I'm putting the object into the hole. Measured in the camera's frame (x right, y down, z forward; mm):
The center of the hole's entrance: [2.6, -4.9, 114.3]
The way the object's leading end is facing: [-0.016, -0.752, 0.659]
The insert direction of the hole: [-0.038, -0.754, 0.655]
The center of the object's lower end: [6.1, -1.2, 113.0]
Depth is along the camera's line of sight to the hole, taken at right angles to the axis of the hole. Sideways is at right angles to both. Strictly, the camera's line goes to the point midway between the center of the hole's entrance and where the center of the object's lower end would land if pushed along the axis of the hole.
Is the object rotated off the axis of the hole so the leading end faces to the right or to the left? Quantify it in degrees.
Right, 1°

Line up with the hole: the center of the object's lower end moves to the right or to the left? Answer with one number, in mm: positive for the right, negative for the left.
-3.3

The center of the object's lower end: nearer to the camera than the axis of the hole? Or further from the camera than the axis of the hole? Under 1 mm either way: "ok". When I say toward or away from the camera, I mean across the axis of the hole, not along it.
Further
